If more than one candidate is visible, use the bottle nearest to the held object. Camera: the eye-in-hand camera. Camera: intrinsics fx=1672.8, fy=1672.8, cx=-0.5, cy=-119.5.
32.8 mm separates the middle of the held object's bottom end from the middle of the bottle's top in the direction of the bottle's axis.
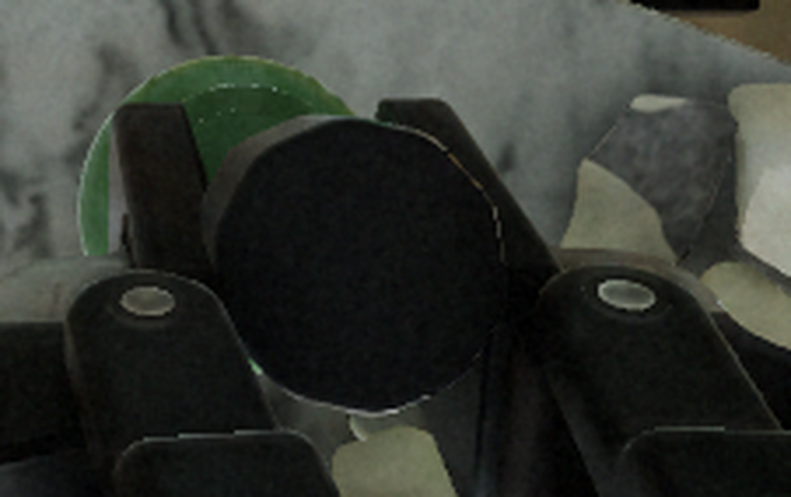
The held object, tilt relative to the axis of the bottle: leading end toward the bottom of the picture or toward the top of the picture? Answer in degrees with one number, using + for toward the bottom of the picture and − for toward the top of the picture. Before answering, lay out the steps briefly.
Leading end at [324, 248]
10 mm back along its center line: [347, 261]
If it were straight, that would be at [332, 249]
The difference has a component of 11.4 px toward the bottom of the picture
At about 12.93 px/mm, that's 11.4 / 12.93 = 0.9 mm
Its rear end leans asin(0.9 / 10) = 5° that way, so its leading end points toward the top of the picture
So: -5
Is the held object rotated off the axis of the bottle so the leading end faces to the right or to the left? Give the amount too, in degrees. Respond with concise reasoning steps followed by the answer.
Leading end at [324, 248]
10 mm back along its center line: [347, 261]
If it were straight, that would be at [332, 249]
The difference has a component of 14.8 px to the right
At about 12.82 px/mm, that's 14.8 / 12.82 = 1.2 mm
Its rear end leans asin(1.2 / 10) = 7° that way, so its leading end points to the left
So: 7 degrees left
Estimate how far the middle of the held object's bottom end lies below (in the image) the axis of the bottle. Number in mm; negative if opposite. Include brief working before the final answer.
Leading end at [324, 248], bottle at [247, 206]
Gap along the axis ≈ 32.8 mm
Pushed straight on, it lands at [303, 244]
Its miss has a component of 38.1 px toward the bottom of the picture
Scale that way ≈ 9.76 px/mm
Offset = 38.1 / 9.76 = 3.9 mm
So: 3.9
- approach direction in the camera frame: [0.12, 0.20, 0.97]
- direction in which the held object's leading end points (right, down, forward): [0.01, 0.11, 0.99]
